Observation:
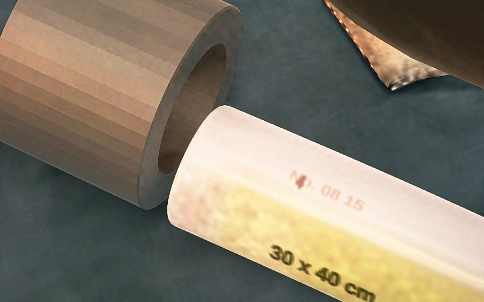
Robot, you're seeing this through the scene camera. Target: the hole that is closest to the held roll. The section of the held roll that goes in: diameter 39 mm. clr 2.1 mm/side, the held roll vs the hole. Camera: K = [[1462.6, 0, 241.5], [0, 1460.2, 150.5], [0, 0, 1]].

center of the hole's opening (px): (192, 109)
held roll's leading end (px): (195, 162)
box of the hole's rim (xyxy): [158, 43, 226, 174]
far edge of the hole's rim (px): (208, 117)
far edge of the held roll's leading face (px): (208, 167)
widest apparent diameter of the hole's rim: 143 px
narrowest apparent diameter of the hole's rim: 37 px
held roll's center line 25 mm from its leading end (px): (272, 197)
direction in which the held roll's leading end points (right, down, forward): [-0.89, -0.40, 0.20]
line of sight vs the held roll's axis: 77°
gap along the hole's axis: 10 mm
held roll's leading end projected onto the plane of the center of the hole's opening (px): (164, 148)
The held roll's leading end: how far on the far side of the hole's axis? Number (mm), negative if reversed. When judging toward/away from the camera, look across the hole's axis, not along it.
-11
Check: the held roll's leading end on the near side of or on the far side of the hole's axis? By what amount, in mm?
11 mm to the near side
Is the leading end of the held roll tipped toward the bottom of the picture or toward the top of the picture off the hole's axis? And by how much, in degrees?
0°
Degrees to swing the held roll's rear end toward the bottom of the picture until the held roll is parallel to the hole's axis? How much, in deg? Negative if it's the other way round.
0
